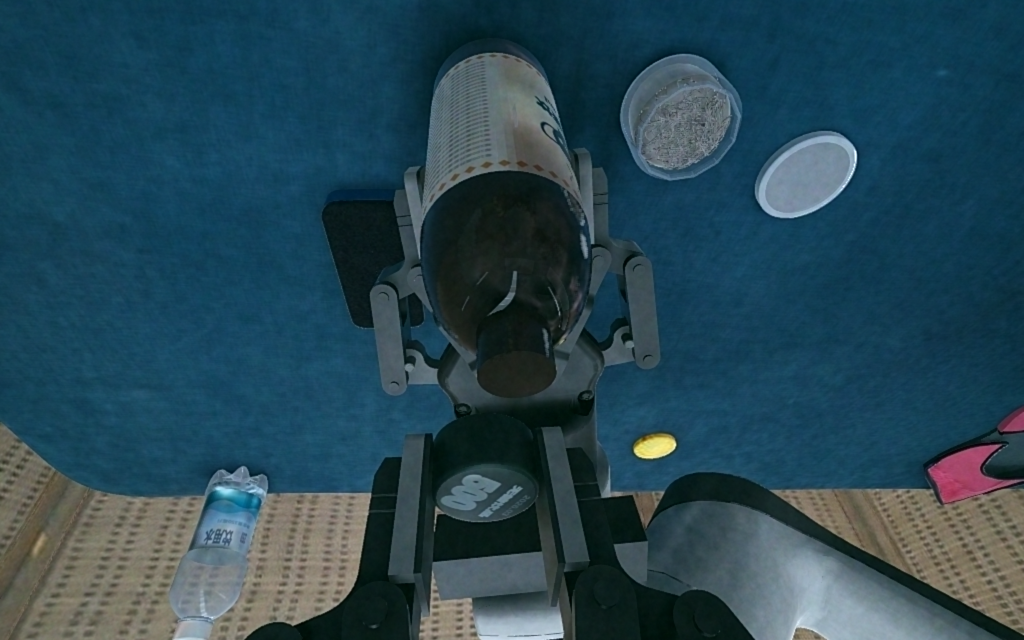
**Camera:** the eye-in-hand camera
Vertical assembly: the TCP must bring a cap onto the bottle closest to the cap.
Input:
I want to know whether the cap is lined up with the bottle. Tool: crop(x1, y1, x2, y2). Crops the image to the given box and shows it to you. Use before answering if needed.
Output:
crop(380, 290, 650, 560)
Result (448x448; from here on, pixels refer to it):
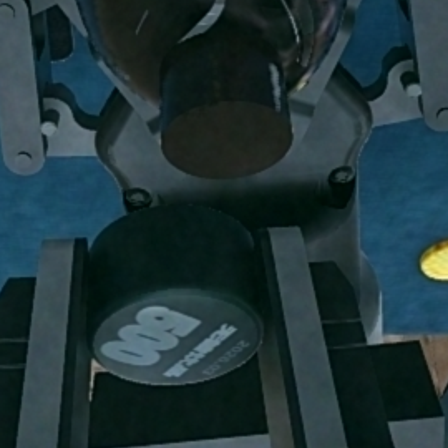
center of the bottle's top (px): [227, 142]
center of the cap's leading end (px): [172, 257]
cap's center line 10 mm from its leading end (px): [174, 309]
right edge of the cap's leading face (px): [254, 250]
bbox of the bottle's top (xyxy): [160, 100, 292, 180]
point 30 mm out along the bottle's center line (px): [241, 298]
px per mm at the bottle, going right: 5.5
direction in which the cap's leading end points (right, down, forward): [-0.08, -0.64, 0.76]
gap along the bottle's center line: 19.6 mm
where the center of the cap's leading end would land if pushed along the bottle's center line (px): [169, 161]
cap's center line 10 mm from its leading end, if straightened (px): [174, 313]
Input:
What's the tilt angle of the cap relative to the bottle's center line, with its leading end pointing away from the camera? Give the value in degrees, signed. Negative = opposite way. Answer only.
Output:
7
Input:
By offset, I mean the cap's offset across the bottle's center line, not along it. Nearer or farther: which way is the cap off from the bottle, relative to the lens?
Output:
Farther
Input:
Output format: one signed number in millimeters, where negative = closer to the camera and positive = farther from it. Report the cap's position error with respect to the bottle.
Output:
4.5
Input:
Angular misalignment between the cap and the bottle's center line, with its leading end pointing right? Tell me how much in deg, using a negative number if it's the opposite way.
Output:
-1
